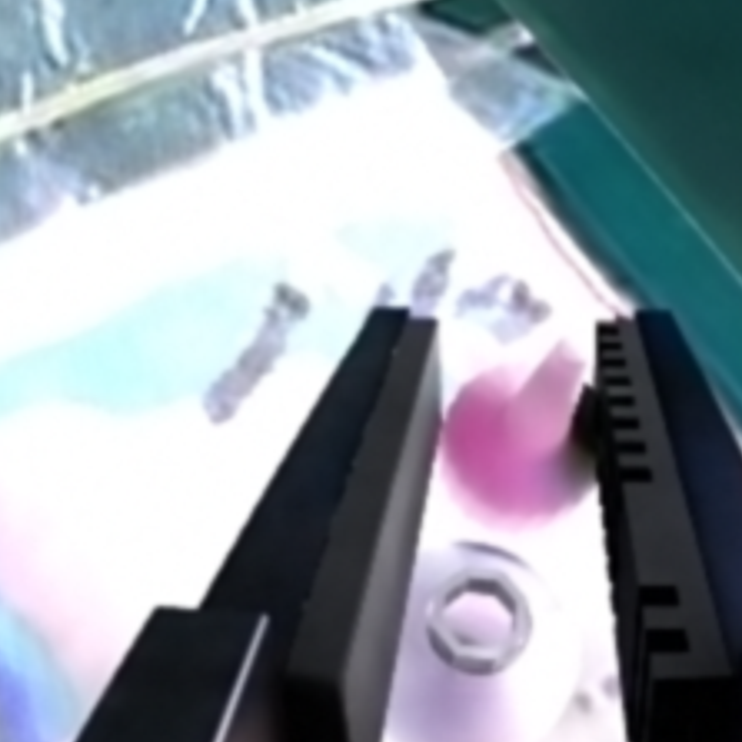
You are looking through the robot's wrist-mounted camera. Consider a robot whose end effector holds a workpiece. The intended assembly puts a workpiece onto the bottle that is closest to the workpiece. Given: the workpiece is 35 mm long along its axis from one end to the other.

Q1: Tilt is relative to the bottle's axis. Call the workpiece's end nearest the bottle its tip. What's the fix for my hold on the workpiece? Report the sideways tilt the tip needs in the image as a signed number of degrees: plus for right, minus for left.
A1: 3°
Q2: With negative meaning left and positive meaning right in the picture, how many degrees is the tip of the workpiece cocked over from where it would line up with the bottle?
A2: -3°
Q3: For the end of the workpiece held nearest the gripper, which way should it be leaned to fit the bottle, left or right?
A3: left
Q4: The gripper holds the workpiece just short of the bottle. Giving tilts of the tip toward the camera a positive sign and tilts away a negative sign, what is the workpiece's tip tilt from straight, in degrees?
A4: -12°
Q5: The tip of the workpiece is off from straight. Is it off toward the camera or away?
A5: away
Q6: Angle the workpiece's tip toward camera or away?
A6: toward
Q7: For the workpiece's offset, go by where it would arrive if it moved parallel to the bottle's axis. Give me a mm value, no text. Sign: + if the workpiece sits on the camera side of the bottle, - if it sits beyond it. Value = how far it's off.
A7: -8.1
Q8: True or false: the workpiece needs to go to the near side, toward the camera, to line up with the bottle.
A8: True
